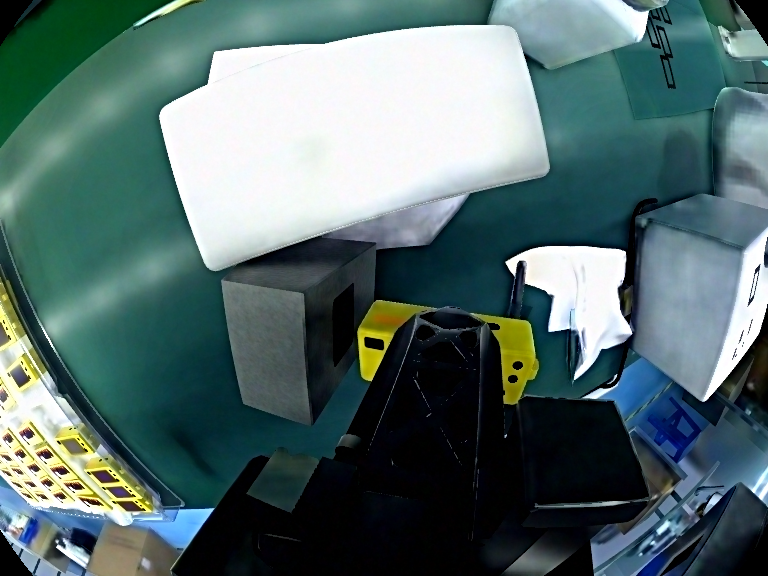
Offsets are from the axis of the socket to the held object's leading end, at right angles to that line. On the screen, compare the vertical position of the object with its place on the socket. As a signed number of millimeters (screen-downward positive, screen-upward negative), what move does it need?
-4.4 mm
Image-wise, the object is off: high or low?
Low
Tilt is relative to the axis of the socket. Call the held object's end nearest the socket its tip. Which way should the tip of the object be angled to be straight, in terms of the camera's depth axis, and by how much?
Toward the camera, 2°
